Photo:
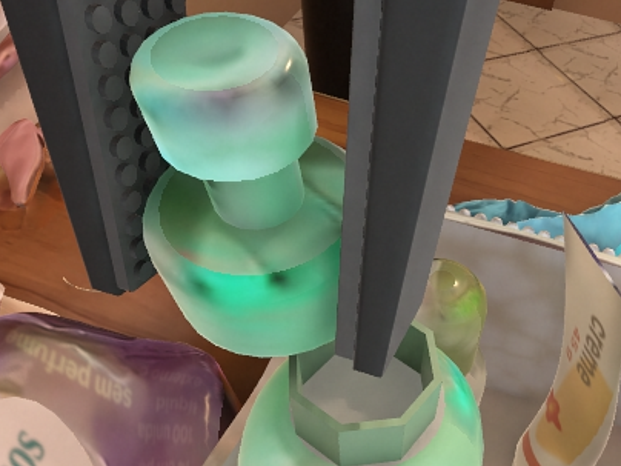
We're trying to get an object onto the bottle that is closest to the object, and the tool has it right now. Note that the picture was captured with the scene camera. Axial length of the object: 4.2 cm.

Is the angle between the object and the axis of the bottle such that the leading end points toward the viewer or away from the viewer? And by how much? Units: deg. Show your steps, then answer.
If it were straight, the object would be seen about 42° from end-on
It's seen about 37° from end-on
Its upper end leans 42 - 37 = 5° toward the viewer, so its leading end points away from the viewer
So: away, 5°
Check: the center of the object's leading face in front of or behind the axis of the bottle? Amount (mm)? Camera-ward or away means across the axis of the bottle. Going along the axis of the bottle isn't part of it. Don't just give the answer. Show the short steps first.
Leading end at (282, 270), bottle at (364, 361)
Gap along the axis ≈ 11.8 mm
Pushed straight on, it lands at (288, 312)
Its miss has a component of 55.5 px away from the viewer
Scale that way ≈ 4.51 px/mm
Offset = 55.5 / 4.51 = 12.3 mm
So: behind, 12.3 mm
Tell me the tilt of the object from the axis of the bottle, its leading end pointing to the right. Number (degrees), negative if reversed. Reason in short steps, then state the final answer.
Leading end at (282, 270)
30 mm back along its center line: (240, 134)
If it were straight, that would be at (259, 120)
The difference has a component of 18.6 px to the left
At about 8.1 px/mm, that's 18.6 / 8.1 = 2.3 mm
Its upper end leans asin(2.3 / 30) = 4° that way, so its leading end points to the right
So: 4
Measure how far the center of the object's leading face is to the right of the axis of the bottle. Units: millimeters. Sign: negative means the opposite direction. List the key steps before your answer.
Leading end at (282, 270), bottle at (364, 361)
Gap along the axis ≈ 11.8 mm
Pushed straight on, it lands at (288, 312)
Its miss has a component of 71.4 px to the left
Scale that way ≈ 5.67 px/mm
Offset = 71.4 / 5.67 = 12.6 mm
So: -12.6
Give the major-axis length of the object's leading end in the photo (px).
205 px
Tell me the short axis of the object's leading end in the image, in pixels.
158 px
